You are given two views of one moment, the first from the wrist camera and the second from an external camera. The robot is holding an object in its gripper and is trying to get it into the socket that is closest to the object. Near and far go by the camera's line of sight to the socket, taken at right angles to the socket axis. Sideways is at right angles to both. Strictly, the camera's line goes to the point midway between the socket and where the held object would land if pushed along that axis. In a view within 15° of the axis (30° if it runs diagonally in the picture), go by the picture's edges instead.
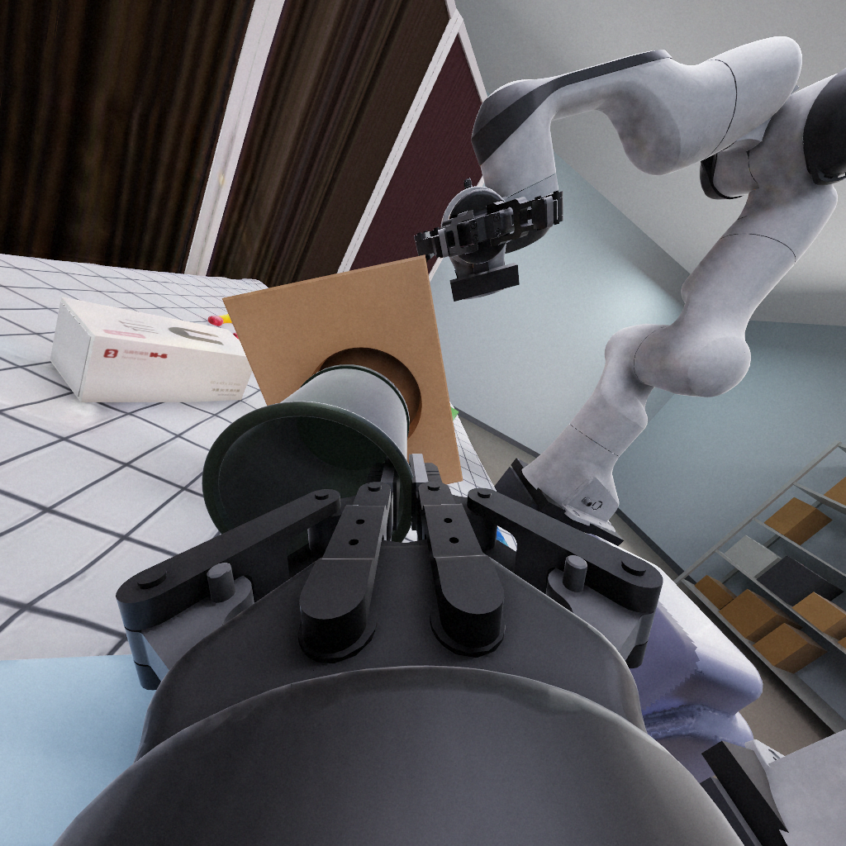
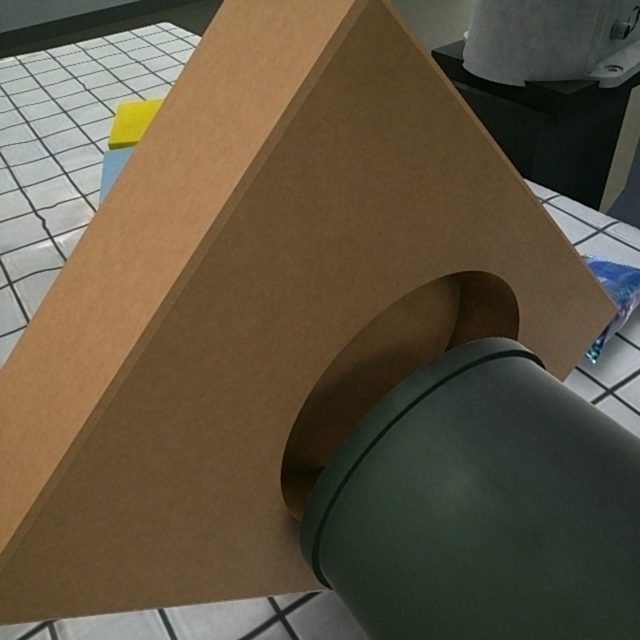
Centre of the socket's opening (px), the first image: (364, 405)
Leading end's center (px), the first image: (352, 421)
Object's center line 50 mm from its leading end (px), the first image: (337, 453)
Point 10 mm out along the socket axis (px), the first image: (363, 410)
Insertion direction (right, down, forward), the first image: [-0.07, -0.38, 0.92]
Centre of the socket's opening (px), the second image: (411, 409)
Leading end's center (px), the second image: (425, 463)
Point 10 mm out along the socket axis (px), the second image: (437, 431)
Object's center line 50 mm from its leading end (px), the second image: (576, 614)
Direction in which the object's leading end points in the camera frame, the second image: [-0.56, -0.52, 0.64]
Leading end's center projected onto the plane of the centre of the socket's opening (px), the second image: (402, 441)
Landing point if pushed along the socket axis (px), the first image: (354, 416)
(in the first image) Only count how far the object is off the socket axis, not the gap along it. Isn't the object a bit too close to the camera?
No
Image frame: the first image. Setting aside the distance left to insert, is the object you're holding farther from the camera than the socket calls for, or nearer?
Farther
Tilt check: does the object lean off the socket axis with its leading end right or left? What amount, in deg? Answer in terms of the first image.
Right, 1°
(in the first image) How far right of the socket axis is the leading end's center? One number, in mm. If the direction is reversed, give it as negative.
-5
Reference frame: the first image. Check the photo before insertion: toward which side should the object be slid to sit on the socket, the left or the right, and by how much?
The right, 5 mm
